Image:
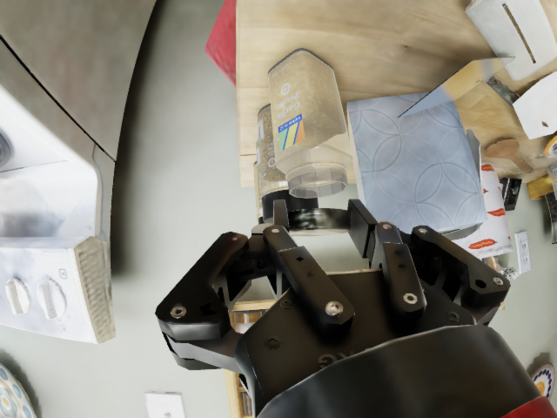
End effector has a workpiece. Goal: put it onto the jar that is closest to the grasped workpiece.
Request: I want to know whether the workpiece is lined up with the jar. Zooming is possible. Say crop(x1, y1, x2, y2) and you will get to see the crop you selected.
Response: crop(270, 160, 410, 300)
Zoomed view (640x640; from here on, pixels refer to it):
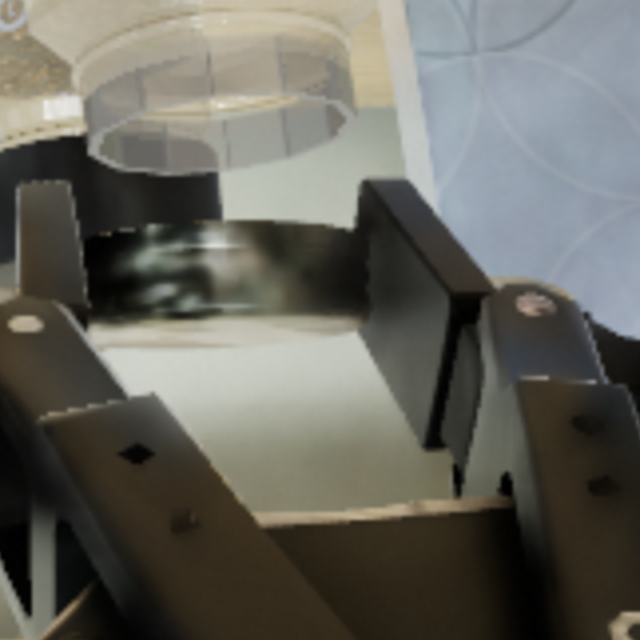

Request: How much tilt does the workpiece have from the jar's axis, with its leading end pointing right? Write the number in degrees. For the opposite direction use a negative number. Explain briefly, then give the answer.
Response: Leading end at (212, 251)
10 mm back along its center line: (215, 322)
If it were straight, that would be at (220, 322)
The difference has a component of 4.4 px left
At about 7.22 px/mm, that's 4.4 / 7.22 = 0.6 mm
Its back end leans asin(0.6 / 10) = 3° that way, so its leading end points right
=> 3

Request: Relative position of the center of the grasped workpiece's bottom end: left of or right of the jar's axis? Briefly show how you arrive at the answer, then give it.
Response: Leading end at (212, 251), jar at (221, 137)
Gap along the axis ≈ 15.4 mm
Pushed straight on, it lands at (200, 144)
Its miss has a component of 21.9 px left
Scale that way ≈ 7.06 px/mm
Offset = 21.9 / 7.06 = 3.1 mm
=> Left
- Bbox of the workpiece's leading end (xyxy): [55, 219, 369, 276]
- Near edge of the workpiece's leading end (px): (207, 220)
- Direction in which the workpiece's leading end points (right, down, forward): [-0.02, -0.98, 0.20]
